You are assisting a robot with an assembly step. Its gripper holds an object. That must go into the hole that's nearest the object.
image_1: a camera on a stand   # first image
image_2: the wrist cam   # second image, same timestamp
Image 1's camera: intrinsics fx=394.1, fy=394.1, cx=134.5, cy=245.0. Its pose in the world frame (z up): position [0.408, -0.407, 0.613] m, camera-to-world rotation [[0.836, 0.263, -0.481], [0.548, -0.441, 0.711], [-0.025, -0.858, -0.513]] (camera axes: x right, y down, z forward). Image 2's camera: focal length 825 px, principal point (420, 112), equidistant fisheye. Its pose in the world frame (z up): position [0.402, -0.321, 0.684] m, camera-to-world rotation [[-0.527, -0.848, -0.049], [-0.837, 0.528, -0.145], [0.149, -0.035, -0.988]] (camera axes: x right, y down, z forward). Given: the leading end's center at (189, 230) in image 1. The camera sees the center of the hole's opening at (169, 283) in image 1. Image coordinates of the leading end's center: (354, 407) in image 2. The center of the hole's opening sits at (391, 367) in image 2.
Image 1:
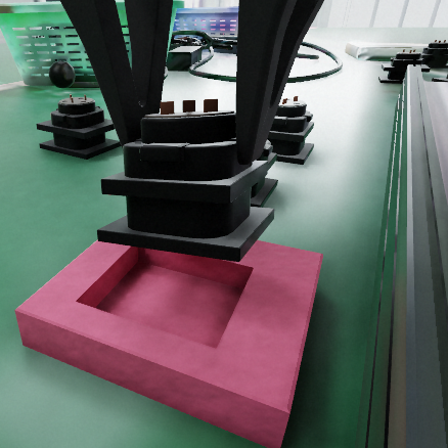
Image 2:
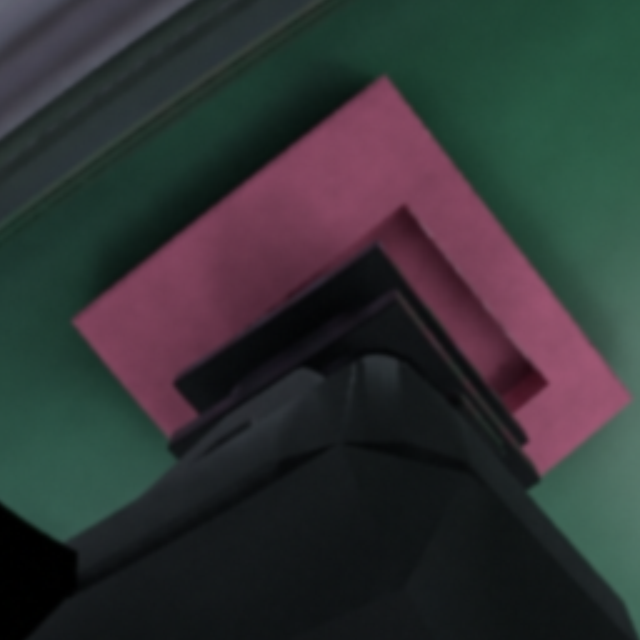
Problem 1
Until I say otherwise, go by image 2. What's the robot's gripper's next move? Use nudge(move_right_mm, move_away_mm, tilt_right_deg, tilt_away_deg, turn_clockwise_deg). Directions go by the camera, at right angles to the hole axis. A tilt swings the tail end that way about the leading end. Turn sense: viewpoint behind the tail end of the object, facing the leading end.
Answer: nudge(8.5, 0.5, 6, -9, -2)
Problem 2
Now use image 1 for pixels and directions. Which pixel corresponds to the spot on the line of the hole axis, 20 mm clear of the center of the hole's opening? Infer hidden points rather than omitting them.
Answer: (170, 231)
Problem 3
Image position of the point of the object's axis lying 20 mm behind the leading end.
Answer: (189, 167)
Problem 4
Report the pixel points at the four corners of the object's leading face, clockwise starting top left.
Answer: (97, 241), (157, 208), (274, 219), (239, 262)
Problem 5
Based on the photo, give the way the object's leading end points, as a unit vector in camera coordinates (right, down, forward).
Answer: [0.05, 0.94, 0.34]
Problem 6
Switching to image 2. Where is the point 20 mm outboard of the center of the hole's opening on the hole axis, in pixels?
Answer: (405, 399)
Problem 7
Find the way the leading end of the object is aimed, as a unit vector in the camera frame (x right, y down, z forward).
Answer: [-0.10, -0.15, 0.98]
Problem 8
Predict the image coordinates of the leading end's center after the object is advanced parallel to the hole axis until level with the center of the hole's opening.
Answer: (347, 378)
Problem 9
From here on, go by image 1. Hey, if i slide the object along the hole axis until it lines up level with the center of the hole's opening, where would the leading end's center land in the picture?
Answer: (187, 274)
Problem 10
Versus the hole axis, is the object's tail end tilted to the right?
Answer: No
